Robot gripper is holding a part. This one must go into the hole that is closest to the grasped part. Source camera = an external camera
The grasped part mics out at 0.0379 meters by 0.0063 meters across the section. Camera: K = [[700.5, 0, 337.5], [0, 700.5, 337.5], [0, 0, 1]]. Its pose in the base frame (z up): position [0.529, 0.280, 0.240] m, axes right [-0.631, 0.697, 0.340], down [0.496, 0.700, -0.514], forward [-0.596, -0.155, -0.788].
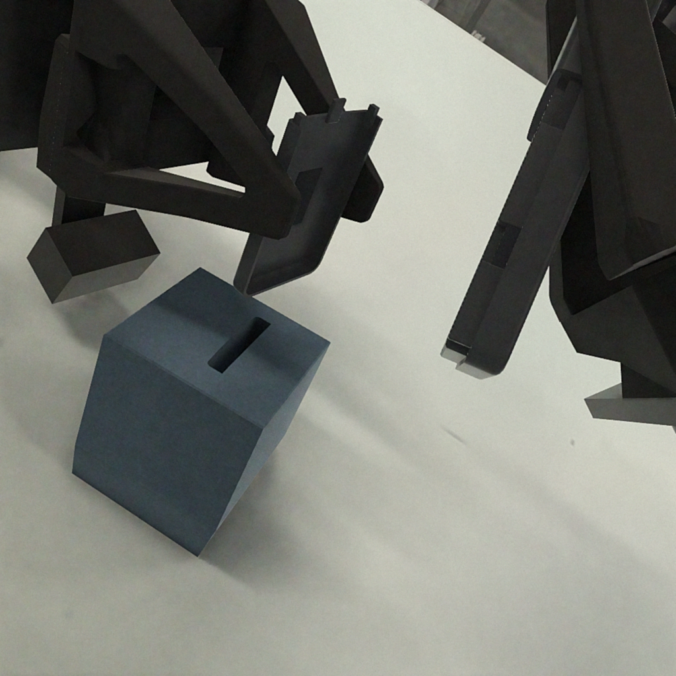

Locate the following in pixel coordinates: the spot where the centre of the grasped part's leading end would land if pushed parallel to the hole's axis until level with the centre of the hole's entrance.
[246, 346]
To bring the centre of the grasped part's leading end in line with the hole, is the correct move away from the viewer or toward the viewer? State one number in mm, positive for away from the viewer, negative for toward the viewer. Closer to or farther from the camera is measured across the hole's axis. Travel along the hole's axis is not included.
1
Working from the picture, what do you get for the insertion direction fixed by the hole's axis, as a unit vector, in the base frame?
[0.29, 0.18, -0.94]
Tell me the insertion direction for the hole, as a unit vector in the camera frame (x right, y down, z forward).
[-0.38, 0.75, 0.54]
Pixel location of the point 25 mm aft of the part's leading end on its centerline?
[299, 216]
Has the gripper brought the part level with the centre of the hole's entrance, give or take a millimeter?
no
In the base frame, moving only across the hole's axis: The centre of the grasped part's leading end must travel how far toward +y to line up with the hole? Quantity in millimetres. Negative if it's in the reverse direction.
-3
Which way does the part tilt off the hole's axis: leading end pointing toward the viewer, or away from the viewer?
away
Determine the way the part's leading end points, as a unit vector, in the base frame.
[0.23, 0.17, -0.96]
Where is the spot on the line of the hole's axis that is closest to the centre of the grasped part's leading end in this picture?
[266, 275]
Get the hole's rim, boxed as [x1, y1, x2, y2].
[209, 318, 269, 371]
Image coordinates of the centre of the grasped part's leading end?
[274, 279]
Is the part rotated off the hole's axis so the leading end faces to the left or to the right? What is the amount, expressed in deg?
1° right
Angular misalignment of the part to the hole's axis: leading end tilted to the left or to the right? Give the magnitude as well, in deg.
1° right
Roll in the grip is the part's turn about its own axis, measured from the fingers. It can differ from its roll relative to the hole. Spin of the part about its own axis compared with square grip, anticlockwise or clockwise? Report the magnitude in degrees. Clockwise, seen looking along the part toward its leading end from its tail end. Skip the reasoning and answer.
1° anticlockwise
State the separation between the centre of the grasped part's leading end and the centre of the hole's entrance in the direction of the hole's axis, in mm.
29
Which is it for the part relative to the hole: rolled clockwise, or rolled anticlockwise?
clockwise
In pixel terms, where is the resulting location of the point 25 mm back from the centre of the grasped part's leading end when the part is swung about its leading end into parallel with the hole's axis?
[301, 214]
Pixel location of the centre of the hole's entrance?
[239, 342]
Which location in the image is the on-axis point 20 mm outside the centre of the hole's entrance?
[257, 297]
